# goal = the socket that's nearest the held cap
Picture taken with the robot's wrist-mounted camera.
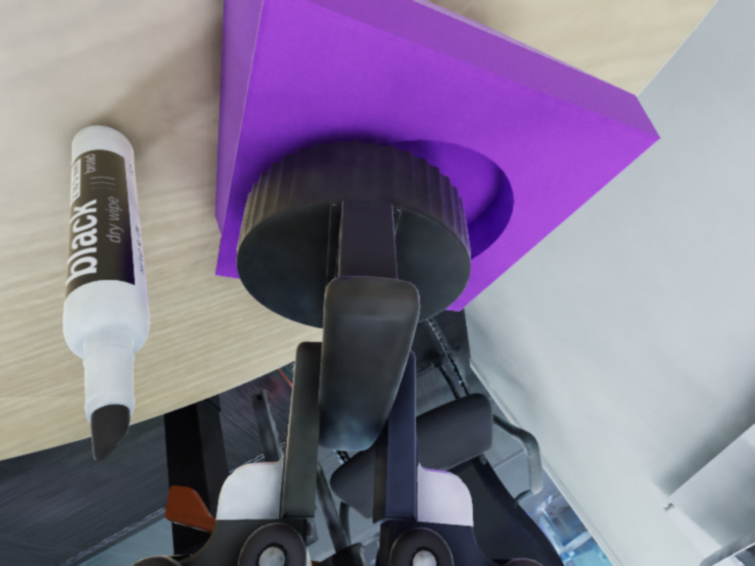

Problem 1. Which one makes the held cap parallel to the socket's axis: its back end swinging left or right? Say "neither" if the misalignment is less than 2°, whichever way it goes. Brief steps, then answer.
Leading end at (356, 227)
50 mm back along its center line: (351, 374)
If it were straight, that would be at (363, 376)
The difference has a component of 11.0 px left
At about 3.82 px/mm, that's 11.0 / 3.82 = 2.9 mm
Its back end leans asin(2.9 / 50) = 3° that way, so its leading end points right
=> Right
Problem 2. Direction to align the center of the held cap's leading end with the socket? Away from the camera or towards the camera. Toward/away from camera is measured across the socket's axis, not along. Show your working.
Leading end at (356, 227), socket at (406, 223)
Gap along the axis ≈ 5.1 mm
Pushed straight in, it lands at (356, 214)
Its miss has a component of 13.3 px towards the camera
Scale that way ≈ 1.92 px/mm
Offset = 13.3 / 1.92 = 6.9 mm
=> Away
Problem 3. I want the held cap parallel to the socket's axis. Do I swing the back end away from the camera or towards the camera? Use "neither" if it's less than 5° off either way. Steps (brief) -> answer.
If it were straight, the held cap would be seen about 51° from end-on
It's seen about 50° from end-on
Its back end leans 51 - 50 = 1° towards the camera, so its leading end points away from the camera
=> neither
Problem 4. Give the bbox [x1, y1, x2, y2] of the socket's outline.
[300, 140, 513, 278]
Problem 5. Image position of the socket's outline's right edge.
(512, 214)
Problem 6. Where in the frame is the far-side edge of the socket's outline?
(407, 278)
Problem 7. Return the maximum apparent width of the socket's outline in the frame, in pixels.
214
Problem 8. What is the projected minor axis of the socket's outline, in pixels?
137
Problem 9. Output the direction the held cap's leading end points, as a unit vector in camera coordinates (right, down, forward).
[0.00, -0.84, 0.55]
